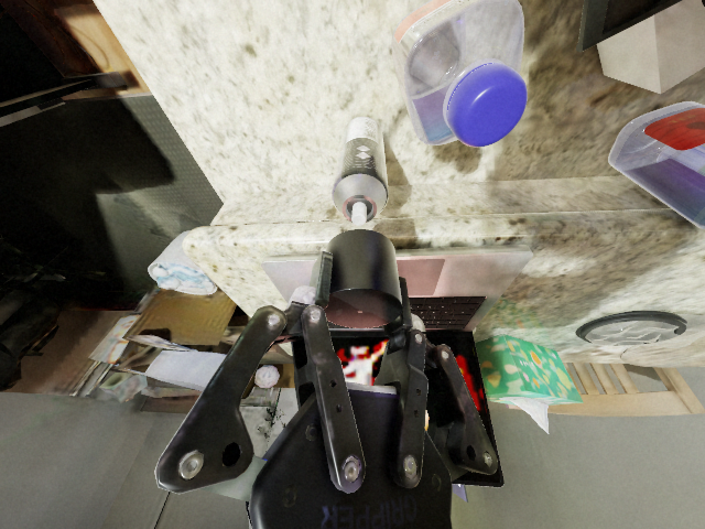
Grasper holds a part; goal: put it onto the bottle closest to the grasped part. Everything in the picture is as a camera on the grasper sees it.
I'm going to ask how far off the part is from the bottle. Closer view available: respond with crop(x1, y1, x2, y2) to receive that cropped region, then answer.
crop(300, 200, 430, 330)
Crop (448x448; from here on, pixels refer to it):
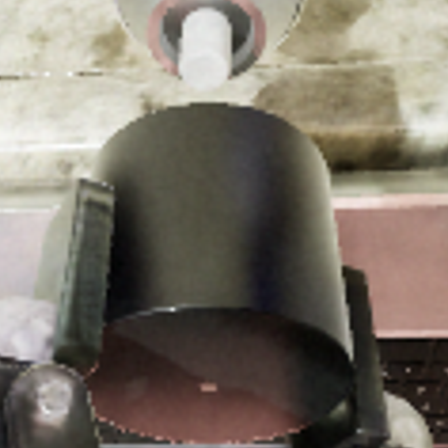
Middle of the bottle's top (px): [204, 73]
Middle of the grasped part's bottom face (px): [208, 191]
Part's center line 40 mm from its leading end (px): [209, 354]
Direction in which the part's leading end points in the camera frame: [0.02, -0.77, 0.63]
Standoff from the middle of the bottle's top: 30.8 mm
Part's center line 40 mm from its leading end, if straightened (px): [203, 355]
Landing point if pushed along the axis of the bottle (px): [211, 95]
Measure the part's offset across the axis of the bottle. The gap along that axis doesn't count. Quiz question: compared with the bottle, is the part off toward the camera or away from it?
Away from it
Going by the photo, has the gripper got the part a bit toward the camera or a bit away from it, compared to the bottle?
A bit away from the camera, 6.7 mm.
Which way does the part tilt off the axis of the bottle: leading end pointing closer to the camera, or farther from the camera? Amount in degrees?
Farther, 0.8°
